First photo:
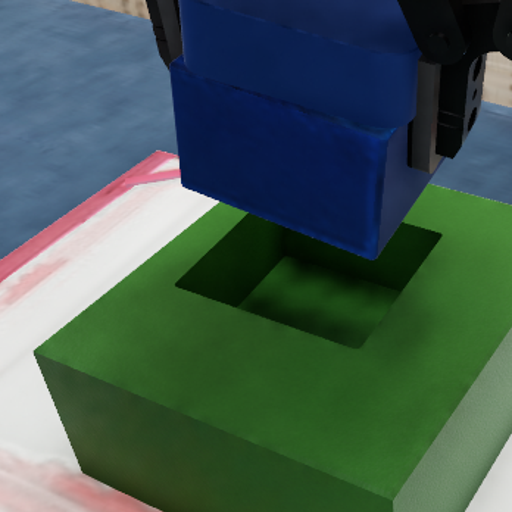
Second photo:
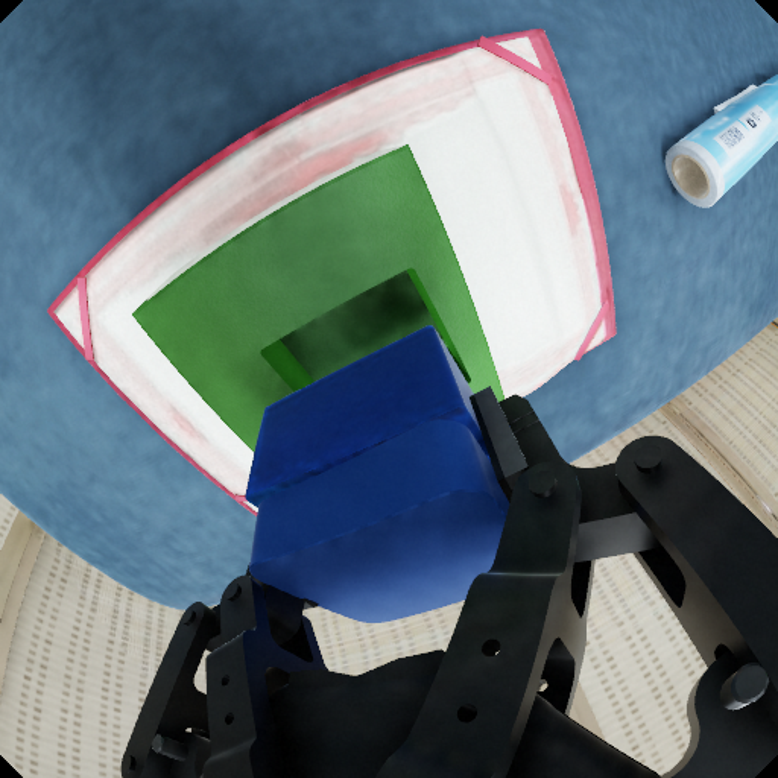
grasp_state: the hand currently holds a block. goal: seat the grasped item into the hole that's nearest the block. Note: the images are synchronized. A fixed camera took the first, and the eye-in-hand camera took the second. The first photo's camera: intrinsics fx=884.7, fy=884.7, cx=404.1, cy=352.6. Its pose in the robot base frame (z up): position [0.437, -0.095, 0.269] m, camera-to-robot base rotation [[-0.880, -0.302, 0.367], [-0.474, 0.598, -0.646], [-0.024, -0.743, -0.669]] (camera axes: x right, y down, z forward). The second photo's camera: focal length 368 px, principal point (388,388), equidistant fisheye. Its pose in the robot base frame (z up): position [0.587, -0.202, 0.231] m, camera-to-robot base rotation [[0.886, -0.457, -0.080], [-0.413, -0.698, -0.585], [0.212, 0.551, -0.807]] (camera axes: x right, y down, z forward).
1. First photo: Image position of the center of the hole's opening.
(312,259)
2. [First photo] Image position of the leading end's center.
(319,172)
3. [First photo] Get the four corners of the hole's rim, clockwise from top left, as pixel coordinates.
(163,282), (277,186), (453,236), (357,350)
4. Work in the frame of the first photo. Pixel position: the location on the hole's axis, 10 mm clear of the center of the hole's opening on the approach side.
(309,232)
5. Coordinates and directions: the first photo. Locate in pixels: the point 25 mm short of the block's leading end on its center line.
(321,96)
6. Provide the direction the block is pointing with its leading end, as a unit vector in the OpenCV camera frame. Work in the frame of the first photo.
[-0.09, 0.70, 0.71]
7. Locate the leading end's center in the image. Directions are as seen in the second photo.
(388,422)
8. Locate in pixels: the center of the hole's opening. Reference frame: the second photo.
(374,367)
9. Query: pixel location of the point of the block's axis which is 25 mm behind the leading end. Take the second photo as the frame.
(395,478)
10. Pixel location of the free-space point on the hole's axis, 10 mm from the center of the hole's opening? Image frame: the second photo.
(378,380)
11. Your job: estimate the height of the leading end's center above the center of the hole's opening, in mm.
29.5
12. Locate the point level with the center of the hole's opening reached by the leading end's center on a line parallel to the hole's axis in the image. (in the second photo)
(373,378)
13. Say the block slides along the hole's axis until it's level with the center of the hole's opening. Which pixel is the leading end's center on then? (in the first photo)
(327,253)
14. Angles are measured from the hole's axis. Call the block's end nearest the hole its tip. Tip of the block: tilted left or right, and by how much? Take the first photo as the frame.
Left by 6°
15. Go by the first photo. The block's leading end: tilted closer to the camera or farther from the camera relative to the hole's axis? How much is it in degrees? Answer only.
5° farther
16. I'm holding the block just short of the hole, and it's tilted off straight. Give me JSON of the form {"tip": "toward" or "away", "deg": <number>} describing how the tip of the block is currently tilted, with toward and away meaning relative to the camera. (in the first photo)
{"tip": "away", "deg": 5}
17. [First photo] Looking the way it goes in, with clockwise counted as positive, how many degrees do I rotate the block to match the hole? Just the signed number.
+3
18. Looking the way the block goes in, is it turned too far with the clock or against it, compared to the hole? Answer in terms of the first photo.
Against it
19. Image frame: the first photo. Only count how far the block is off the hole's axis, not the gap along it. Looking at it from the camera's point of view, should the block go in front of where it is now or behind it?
front
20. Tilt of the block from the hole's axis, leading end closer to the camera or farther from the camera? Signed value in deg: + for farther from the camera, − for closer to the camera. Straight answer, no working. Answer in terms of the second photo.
-1
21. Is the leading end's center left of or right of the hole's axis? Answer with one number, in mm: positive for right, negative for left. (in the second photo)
-1.9
